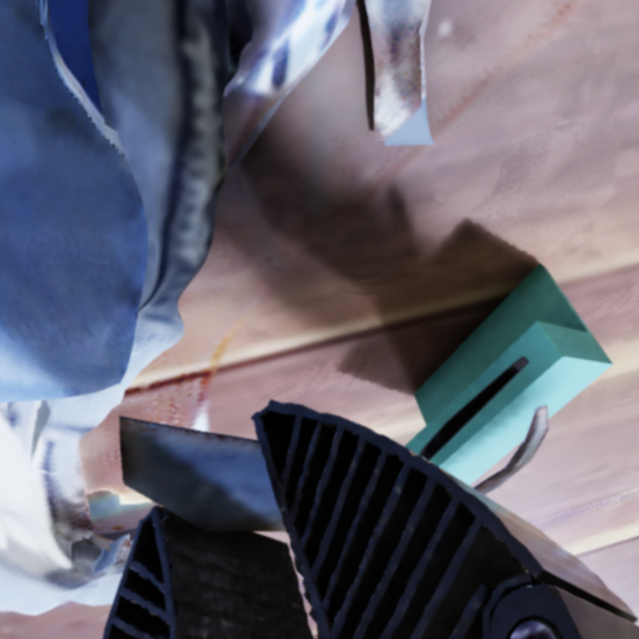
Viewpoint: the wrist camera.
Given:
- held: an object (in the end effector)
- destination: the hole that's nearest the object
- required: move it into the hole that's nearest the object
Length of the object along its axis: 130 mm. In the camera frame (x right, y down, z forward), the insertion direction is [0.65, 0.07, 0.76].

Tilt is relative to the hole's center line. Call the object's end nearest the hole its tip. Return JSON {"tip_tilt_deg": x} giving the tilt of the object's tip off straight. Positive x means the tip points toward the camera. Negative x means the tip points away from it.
{"tip_tilt_deg": -11}

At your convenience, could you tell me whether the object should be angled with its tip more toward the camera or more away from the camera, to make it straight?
Toward

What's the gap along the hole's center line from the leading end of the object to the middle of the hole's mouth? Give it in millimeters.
1 mm

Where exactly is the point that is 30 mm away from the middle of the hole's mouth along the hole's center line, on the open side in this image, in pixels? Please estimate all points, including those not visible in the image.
[397, 413]

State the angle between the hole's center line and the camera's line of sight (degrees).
34°

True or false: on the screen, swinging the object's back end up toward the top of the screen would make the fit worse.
True

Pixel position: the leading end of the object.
[505, 479]

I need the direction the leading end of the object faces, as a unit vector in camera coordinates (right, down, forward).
[0.49, 0.17, 0.86]

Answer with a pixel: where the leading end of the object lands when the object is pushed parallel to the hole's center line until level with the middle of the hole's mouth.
[508, 478]

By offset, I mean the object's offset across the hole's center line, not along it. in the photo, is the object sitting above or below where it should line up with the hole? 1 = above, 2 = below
2

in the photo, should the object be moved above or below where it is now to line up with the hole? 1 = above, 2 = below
1

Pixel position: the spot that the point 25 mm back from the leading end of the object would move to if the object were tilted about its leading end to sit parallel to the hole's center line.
[451, 485]

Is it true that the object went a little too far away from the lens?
No

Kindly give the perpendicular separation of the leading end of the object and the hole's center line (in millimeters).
22 mm
